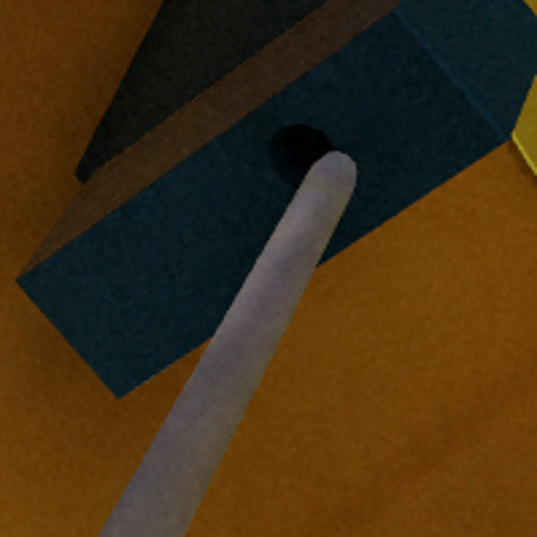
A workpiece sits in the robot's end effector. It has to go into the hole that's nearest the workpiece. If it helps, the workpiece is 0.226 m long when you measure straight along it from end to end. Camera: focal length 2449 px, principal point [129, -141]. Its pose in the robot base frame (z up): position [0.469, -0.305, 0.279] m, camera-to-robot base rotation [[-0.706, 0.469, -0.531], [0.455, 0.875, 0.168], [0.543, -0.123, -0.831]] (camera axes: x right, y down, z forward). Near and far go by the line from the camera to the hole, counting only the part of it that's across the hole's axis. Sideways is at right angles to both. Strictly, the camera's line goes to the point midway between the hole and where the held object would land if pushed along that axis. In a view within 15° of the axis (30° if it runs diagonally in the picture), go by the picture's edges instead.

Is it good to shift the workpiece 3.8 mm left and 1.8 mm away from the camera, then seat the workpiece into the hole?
No. Swing the workpiece's rear end 5° toward the camera, pivoting on its leading end. Then make that move, and guide it straight in.
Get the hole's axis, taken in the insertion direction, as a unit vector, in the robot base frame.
[-0.85, 0.00, -0.53]
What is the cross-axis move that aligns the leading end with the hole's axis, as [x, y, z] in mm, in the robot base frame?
[2.0, -1.9, -3.2]
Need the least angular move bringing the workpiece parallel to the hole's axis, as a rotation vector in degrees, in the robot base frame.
[1, -4, -2]
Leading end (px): [340, 163]
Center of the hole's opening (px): [302, 156]
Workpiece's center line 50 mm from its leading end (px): [184, 455]
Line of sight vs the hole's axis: 30°
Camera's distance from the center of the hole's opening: 25.7 cm
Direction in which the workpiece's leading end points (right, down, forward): [0.34, -0.40, 0.85]
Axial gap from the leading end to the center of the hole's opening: 0.5 mm
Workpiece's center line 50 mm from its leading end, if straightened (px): [202, 423]
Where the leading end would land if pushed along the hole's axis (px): [341, 161]
